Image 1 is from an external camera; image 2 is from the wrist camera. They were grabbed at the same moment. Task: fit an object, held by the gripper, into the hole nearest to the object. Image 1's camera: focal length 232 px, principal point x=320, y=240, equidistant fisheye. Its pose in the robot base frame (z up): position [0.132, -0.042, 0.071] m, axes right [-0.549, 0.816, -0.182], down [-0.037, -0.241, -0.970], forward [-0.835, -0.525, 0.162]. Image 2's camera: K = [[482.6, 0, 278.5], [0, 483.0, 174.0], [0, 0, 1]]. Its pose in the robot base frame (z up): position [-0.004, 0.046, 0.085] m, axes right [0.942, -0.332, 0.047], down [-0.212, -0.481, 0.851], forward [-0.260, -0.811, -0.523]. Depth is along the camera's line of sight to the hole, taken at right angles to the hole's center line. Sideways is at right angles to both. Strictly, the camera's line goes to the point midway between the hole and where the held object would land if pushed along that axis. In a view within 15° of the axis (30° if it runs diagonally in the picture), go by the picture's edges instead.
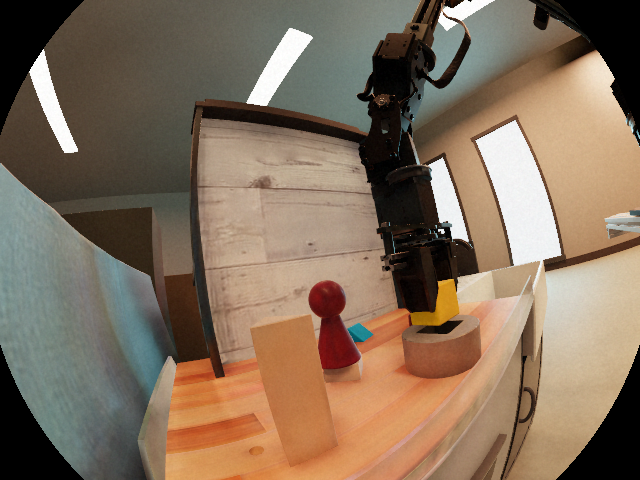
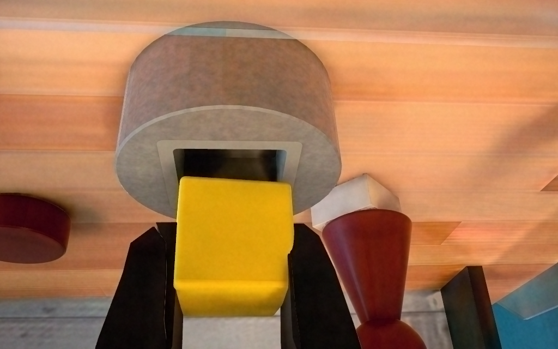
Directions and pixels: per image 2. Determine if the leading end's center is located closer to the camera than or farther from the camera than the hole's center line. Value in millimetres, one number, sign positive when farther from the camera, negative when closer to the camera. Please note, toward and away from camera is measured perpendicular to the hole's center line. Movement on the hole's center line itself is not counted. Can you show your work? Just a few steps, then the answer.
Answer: Image 2: leading end at x=230, y=202, hole at x=230, y=178
Image 1: leading end at x=436, y=319, hole at x=440, y=326
Let g be the gap along the axis, d the offset away from image 2's camera, and s the offset to the right in image 2
s ≈ 0.0 mm
In image 2 it looks 6.9 mm out along the axis: 0.86 g + 0.52 d = 6.9
In image 1 it looks -2.5 mm across the axis (right is positive): -0.86 d - 0.52 s = -2.5
Solving: g = 6.3 mm, d = 2.9 mm
=> 2.9
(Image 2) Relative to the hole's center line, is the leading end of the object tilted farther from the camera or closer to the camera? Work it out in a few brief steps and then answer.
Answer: Leading end at x=230, y=202
20 mm back along its center line: x=230, y=269
If it were straight, that would be at x=229, y=268
The difference has a component of 0.7 px farther from the camera
At about 1.34 px/mm, that's 0.7 / 1.34 = 0.5 mm
Its back end leans asin(0.5 / 20) = 1° that way, so its leading end points closer to the camera
=> closer
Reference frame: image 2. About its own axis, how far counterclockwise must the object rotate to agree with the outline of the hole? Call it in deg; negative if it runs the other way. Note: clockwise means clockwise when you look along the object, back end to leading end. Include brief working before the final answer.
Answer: Across its leading end, its midline runs from x=178, y=199 to x=280, y=205
Matched to the hole, that would run from x=178, y=202 to x=281, y=202
So it's rolled about 7° clockwise
=> 7
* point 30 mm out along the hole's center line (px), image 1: x=435, y=290
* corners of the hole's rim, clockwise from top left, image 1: x=415, y=333, x=433, y=321, x=464, y=320, x=448, y=333
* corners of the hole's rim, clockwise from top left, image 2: x=172, y=148, x=287, y=149, x=277, y=203, x=181, y=203
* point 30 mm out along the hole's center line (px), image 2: x=229, y=278
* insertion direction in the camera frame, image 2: [-0.05, -0.85, 0.52]
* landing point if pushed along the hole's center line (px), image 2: x=230, y=183
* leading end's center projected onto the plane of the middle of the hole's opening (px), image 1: x=437, y=326
